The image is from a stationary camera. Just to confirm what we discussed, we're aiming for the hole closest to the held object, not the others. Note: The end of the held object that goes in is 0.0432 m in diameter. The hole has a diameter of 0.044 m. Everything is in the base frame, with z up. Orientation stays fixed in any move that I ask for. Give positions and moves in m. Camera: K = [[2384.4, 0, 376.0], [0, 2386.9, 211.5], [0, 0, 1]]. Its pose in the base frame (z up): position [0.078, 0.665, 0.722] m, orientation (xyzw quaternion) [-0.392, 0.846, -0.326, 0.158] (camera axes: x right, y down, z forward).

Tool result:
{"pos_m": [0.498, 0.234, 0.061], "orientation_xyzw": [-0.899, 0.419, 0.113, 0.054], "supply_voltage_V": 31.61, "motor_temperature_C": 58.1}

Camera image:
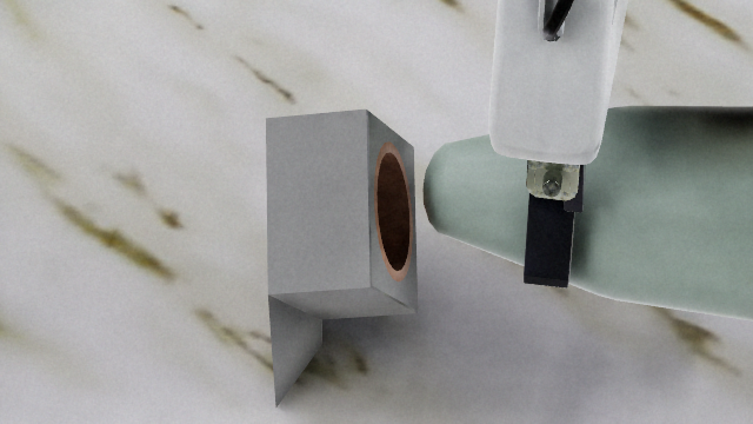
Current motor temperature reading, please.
58.1 C
